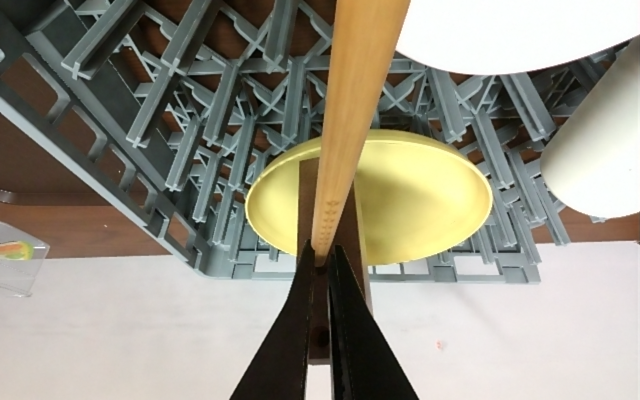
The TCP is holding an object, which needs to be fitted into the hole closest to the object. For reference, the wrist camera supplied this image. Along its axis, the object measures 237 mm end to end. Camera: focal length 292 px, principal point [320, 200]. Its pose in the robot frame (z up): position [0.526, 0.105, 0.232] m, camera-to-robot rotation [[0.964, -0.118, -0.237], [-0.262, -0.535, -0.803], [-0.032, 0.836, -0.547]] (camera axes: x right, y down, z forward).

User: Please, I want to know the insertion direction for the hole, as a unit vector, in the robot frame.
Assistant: [0.00, -1.00, 0.00]
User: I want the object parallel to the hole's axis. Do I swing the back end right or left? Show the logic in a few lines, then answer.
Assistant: Leading end at [317, 259]
50 mm back along its center line: [325, 223]
If it were straight, that would be at [276, 204]
The difference has a component of 46.6 px right
At about 2.96 px/mm, that's 46.6 / 2.96 = 15.7 mm
Its back end leans asin(15.7 / 50) = 18° that way, so its leading end points left
Answer: left
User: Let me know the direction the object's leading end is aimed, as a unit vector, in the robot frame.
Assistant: [-0.32, -0.94, -0.15]
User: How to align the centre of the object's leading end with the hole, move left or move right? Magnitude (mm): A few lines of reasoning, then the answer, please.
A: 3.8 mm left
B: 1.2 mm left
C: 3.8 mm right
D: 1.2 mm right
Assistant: Leading end at [317, 259], hole at [319, 267]
Gap along the axis ≈ 17.6 mm
Pushed straight in, it lands at [326, 272]
Its miss has a component of 7.0 px right
Scale that way ≈ 1.86 px/mm
Offset = 7.0 / 1.86 = 3.8 mm
Answer: A
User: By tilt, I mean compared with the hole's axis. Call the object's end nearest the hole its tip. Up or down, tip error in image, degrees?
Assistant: Up 9°
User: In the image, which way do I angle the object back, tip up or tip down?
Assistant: Tip down
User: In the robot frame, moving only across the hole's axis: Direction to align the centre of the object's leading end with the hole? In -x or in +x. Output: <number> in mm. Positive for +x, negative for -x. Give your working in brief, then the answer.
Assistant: Move right ≈ -3.8 mm, along [1.00, 0.00, -0.03]
Move down in the image ≈ -3.3 mm, along [0.03, 0.00, 1.00]
x: -3.8 × 1.0 + -3.3 × 0.03 = -3.9 mm
Answer: -3.9
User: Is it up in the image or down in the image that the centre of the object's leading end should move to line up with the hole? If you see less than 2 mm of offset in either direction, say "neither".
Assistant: up
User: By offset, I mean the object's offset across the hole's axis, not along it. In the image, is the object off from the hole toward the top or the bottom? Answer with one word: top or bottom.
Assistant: bottom
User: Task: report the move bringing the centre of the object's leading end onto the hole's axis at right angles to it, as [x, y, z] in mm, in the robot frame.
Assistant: [-3.9, 0.0, -3.1]
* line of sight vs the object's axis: 13°
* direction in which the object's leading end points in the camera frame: [-0.06, 0.42, 0.91]
